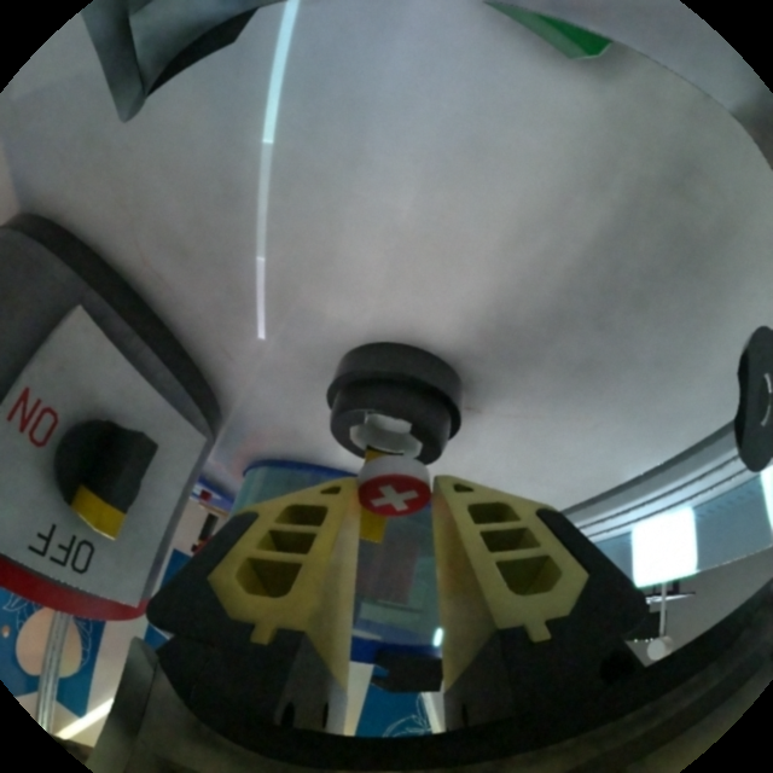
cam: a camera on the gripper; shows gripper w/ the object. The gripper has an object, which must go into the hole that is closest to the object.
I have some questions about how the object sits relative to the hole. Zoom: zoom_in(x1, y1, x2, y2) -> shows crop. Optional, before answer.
zoom_in(290, 330, 530, 570)
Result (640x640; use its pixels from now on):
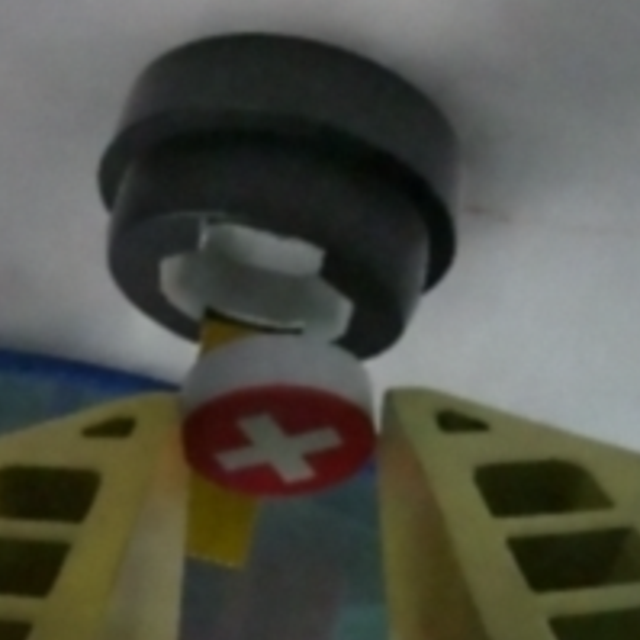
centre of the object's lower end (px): [277, 392]
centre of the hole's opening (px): [253, 296]
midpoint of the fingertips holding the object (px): [277, 420]
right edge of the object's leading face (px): [369, 399]
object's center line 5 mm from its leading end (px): [277, 427]
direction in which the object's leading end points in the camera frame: [0.00, -0.62, 0.78]
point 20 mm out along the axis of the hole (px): [216, 435]
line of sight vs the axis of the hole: 63°
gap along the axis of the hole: 15.7 mm
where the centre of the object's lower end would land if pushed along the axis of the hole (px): [303, 277]
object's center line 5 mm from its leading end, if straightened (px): [267, 431]

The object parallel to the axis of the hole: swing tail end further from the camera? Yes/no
yes

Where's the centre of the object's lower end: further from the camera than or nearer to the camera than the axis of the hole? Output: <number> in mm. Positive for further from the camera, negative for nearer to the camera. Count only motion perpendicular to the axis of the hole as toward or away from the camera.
-8.3

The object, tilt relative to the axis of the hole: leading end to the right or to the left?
left
